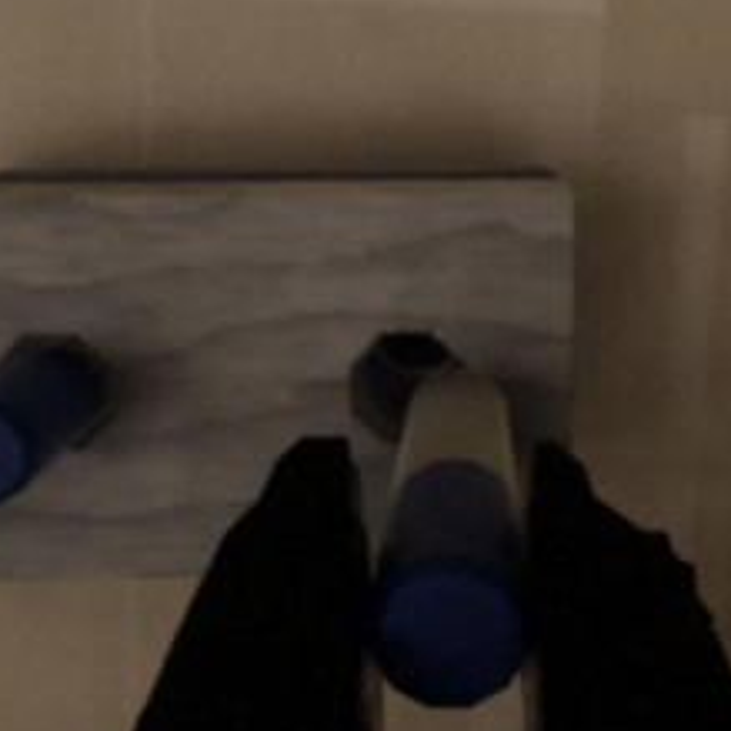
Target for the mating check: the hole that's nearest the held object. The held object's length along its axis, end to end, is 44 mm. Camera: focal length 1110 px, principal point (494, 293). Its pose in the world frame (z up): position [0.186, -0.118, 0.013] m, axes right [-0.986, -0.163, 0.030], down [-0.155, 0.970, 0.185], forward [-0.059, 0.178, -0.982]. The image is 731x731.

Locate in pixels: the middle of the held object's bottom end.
(457, 413)
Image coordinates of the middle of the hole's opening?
(409, 388)
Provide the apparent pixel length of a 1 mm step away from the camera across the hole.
10.6
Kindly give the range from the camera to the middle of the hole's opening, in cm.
10.2 cm
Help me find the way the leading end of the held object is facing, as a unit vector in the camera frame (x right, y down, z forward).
[-0.02, -0.16, 0.99]
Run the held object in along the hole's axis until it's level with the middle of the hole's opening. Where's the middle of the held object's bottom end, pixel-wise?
(457, 412)
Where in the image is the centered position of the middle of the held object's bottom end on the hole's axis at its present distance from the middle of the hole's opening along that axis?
(409, 389)
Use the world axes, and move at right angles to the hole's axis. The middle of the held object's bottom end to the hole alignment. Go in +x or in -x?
+x
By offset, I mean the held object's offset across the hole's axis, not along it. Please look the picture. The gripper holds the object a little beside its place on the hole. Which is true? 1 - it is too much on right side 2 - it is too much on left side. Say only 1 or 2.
1
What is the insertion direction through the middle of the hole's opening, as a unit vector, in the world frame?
[0.00, 0.00, -1.00]
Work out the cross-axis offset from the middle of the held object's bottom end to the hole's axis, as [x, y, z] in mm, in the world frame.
[4.7, -1.6, 0.0]
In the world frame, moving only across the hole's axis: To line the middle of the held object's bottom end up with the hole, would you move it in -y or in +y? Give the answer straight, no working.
-y
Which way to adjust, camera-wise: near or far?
Near.
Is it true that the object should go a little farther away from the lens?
No
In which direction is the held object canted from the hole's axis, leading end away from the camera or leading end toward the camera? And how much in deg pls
away, 1 degree
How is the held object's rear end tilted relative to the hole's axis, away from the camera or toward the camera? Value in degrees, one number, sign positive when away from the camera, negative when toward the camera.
-1
